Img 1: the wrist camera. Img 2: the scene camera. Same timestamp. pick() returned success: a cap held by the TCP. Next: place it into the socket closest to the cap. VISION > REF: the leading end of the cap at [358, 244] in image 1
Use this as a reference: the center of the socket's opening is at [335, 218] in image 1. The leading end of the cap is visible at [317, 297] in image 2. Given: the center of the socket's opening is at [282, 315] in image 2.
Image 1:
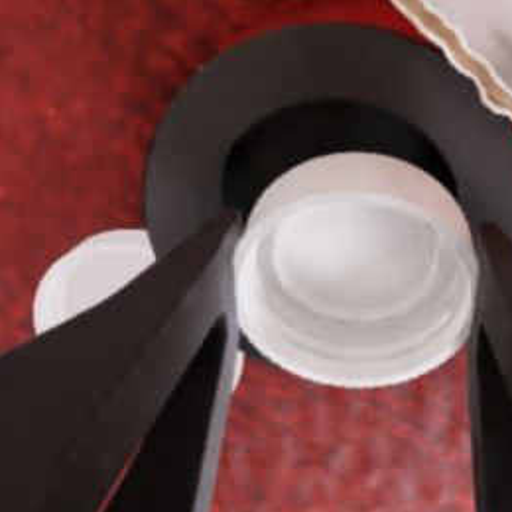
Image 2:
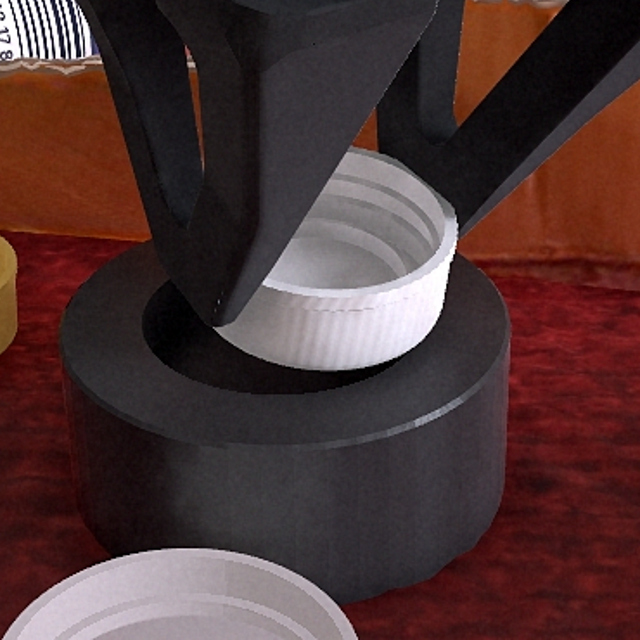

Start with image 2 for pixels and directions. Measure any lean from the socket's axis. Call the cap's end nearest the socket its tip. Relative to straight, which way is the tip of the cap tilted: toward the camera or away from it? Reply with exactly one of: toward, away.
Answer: away
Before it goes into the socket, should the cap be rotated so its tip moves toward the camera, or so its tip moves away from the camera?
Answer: It should be rotated so its tip moves toward the camera.
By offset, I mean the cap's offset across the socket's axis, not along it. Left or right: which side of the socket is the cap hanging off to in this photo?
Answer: right
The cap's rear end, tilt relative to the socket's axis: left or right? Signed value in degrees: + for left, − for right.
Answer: -4.7
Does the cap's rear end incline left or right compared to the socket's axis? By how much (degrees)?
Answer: 4.7° right
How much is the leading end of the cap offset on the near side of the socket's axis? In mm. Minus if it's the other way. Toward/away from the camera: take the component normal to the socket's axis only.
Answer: 0.3
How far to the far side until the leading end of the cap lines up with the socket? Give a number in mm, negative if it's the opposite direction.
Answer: 0.3
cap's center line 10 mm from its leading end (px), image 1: [355, 283]
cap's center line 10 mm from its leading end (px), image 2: [322, 237]
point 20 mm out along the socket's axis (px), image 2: [278, 185]
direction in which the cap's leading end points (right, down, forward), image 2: [-0.03, 0.81, 0.58]
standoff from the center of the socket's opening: 3.0 mm
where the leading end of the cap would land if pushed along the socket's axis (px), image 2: [317, 316]
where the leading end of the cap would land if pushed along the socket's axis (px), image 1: [359, 236]
